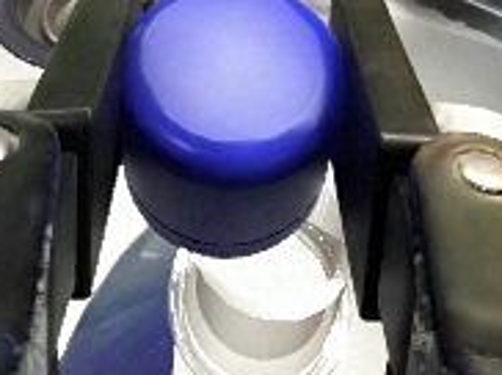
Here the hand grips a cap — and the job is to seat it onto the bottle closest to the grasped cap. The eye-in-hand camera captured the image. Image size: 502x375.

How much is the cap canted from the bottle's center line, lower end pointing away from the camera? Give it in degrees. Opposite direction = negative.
4
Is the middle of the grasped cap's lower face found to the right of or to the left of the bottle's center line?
Left
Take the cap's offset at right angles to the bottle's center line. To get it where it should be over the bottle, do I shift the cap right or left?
right
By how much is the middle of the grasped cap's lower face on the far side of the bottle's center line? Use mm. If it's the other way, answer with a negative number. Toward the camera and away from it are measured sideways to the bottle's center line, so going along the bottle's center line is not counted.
3
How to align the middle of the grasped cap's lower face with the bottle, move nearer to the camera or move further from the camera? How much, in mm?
Nearer, 3 mm
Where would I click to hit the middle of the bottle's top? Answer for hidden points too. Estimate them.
x=272, y=225
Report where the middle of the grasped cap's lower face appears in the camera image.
x=225, y=148
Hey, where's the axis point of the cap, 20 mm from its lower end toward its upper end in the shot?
x=232, y=66
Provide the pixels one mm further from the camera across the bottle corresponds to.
6.7
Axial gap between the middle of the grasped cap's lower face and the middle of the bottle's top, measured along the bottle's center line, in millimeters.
12 mm
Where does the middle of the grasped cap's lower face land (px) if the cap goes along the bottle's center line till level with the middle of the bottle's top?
x=220, y=194
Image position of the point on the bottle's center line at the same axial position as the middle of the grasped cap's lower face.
x=281, y=179
